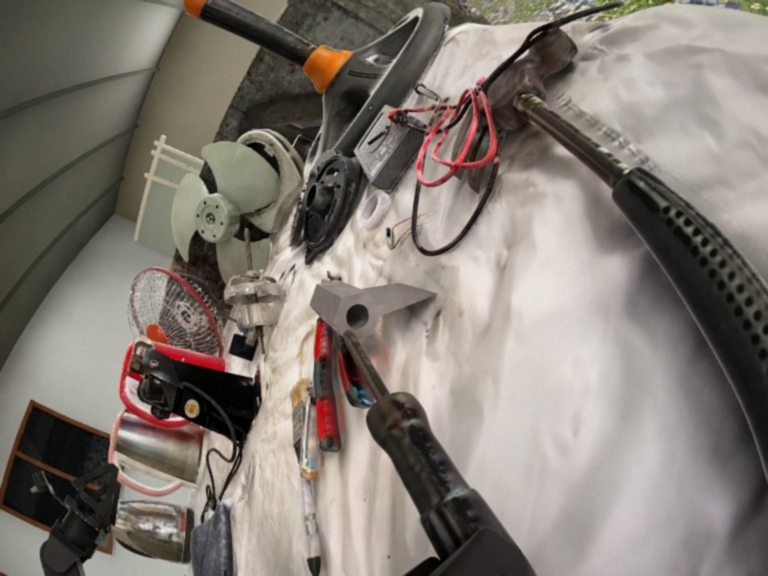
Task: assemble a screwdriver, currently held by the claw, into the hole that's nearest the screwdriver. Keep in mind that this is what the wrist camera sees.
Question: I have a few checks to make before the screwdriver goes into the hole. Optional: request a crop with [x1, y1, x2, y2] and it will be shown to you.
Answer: [270, 290, 370, 390]
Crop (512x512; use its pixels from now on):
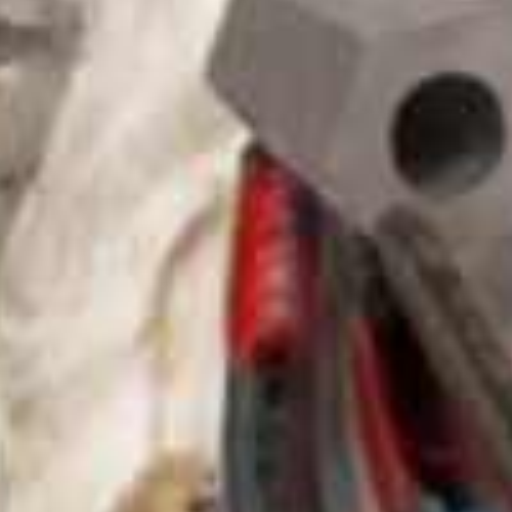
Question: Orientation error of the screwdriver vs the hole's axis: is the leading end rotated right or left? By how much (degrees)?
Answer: 2 degrees right
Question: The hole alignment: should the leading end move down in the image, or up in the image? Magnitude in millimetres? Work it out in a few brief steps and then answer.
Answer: Leading end at (387, 208), hole at (448, 136)
Gap along the axis ≈ 5.1 mm
Pushed straight in, it lands at (368, 194)
Its miss has a component of 48.4 px down in the image
Scale that way ≈ 10.13 px/mm
Offset = 48.4 / 10.13 = 4.8 mm
Answer: 4.8 mm up
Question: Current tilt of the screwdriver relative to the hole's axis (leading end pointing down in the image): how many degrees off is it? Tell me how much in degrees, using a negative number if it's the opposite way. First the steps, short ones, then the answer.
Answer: Leading end at (387, 208)
20 mm back along its center line: (462, 348)
If it were straight, that would be at (473, 273)
The difference has a component of 78.5 px down in the image
At about 11.32 px/mm, that's 78.5 / 11.32 = 6.9 mm
Its tail end leans asin(6.9 / 20) = 20° that way, so its leading end points up in the image
Answer: -20
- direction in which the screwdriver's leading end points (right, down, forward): [-0.40, -0.49, 0.78]
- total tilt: 20 degrees
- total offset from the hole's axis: 9.6 mm
